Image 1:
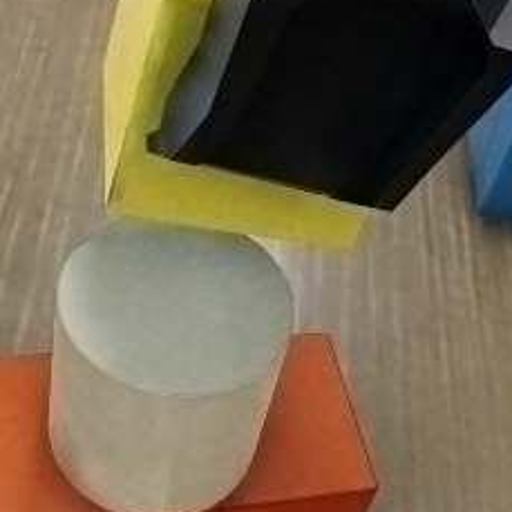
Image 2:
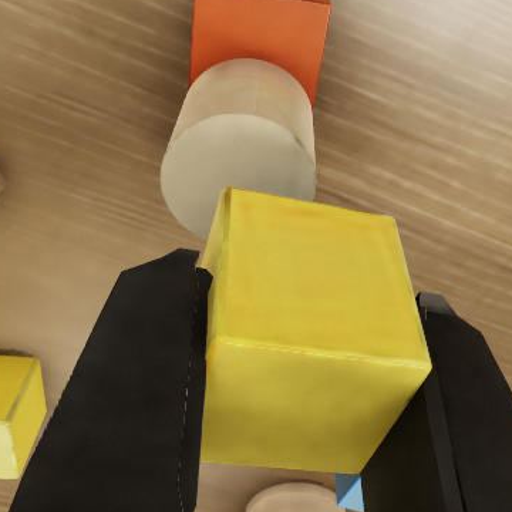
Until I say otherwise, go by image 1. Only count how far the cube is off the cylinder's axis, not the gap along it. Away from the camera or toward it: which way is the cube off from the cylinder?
away
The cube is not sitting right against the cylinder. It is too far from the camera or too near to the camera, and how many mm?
Too far from the camera, by 11.5 mm.
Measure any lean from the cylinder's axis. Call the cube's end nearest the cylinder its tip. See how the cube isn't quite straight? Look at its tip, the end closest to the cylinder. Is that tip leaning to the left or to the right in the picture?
Left
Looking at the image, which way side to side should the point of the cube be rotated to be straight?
Right
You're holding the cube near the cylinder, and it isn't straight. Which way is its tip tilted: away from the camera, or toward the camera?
toward
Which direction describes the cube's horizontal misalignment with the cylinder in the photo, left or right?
Right
